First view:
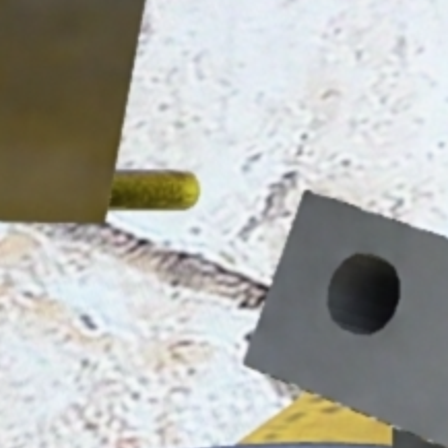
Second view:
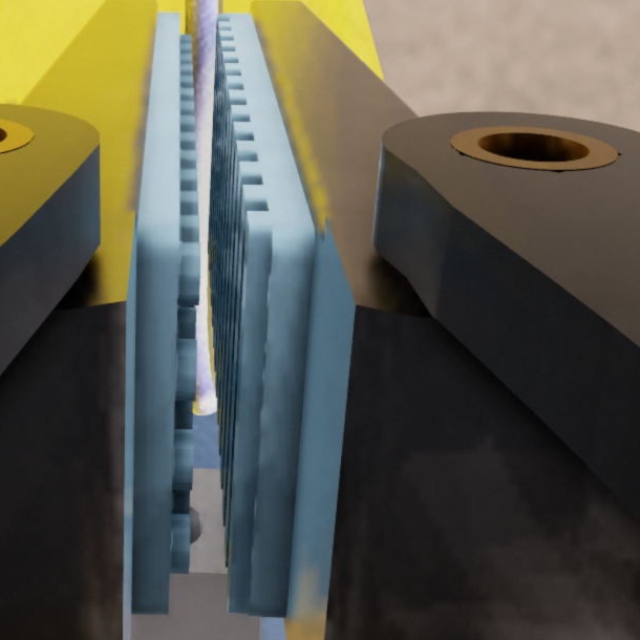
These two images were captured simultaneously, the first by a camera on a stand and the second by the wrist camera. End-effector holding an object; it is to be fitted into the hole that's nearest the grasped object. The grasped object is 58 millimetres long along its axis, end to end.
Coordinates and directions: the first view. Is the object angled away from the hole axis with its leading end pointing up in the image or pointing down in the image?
up
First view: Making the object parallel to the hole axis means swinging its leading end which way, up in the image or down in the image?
down
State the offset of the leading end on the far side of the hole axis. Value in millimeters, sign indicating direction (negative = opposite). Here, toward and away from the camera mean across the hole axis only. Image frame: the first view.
+5
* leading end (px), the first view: [189, 190]
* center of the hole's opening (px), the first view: [363, 293]
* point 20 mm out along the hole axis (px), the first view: [217, 248]
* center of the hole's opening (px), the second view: [169, 525]
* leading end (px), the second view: [204, 411]
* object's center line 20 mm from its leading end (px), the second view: [201, 225]
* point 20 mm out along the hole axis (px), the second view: [161, 389]
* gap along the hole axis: 20 mm
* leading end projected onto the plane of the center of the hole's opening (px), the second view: [208, 550]
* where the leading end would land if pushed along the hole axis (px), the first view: [337, 241]
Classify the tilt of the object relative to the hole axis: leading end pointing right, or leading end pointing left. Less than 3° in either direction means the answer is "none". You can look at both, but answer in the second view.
none
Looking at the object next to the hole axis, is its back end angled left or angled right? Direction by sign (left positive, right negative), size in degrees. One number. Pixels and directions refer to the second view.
-1
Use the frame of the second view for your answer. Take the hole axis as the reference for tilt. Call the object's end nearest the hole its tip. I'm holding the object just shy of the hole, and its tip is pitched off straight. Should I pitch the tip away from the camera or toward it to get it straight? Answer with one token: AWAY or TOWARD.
AWAY
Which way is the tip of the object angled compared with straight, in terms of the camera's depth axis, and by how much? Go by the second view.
Toward the camera, 12°
